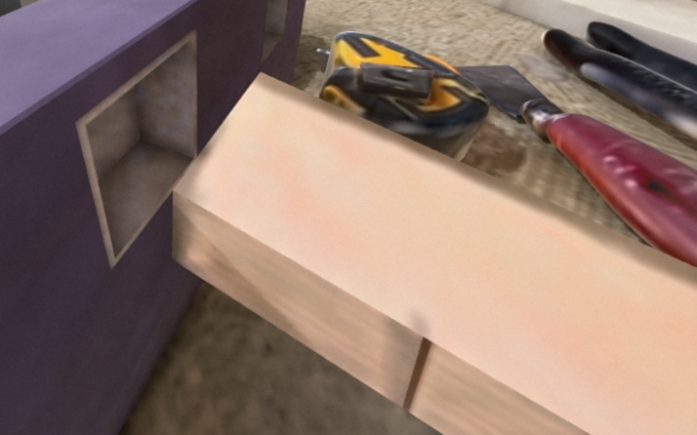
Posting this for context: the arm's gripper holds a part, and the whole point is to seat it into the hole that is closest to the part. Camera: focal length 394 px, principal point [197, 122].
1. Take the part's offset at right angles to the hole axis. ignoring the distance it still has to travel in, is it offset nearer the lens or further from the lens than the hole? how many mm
nearer the lens, 1.7 mm
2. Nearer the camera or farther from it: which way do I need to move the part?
Farther from it.
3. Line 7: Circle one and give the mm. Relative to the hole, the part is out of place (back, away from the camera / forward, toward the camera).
Forward, toward the camera, 1.7 mm
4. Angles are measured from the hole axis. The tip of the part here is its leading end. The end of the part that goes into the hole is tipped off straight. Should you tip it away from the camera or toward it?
away
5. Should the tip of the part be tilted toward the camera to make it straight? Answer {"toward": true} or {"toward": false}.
{"toward": false}
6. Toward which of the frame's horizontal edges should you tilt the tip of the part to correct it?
Toward the bottom edge
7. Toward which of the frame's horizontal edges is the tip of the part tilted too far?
Toward the top edge
